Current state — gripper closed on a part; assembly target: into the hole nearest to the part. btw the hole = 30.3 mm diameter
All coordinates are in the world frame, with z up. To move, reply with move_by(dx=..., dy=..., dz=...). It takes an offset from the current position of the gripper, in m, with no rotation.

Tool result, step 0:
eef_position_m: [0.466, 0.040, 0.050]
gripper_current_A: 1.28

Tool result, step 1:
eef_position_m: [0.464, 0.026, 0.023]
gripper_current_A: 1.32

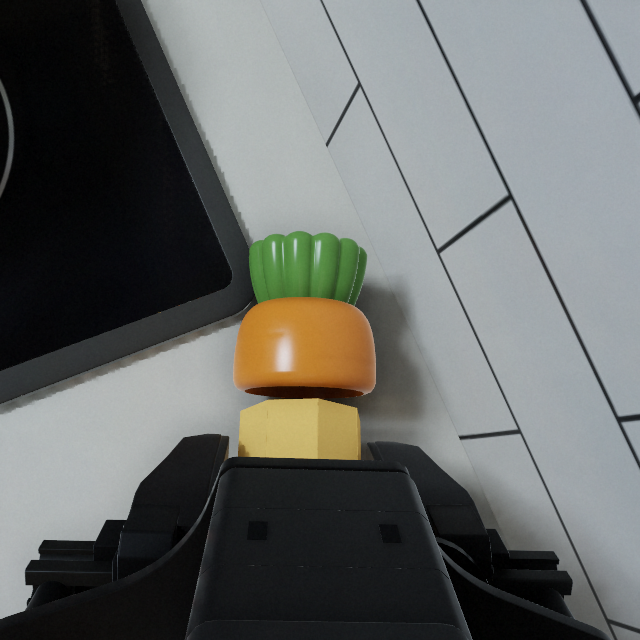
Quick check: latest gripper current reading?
1.32 A

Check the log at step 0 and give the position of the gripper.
[0.466, 0.040, 0.050]
